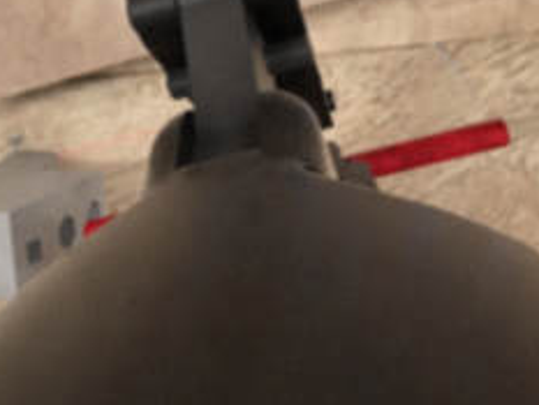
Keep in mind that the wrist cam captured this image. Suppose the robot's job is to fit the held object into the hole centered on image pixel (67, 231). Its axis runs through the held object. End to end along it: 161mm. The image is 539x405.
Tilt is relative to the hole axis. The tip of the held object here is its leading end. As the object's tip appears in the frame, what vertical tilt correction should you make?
Tip tilted up
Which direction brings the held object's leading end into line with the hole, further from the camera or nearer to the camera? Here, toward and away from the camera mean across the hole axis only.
further
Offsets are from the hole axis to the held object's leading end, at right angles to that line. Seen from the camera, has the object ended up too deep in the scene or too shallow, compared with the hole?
Too shallow
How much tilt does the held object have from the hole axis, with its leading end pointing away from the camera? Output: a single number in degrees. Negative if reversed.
-3
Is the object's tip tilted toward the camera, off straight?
Yes.
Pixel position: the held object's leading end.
[88, 235]
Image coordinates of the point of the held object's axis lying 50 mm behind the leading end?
[232, 200]
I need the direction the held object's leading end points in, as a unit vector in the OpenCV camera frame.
[-0.96, 0.25, 0.09]
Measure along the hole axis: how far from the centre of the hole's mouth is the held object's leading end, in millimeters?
12.0 mm
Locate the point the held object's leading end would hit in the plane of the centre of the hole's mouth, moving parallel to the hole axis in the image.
[55, 235]
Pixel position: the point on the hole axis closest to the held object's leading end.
[99, 232]
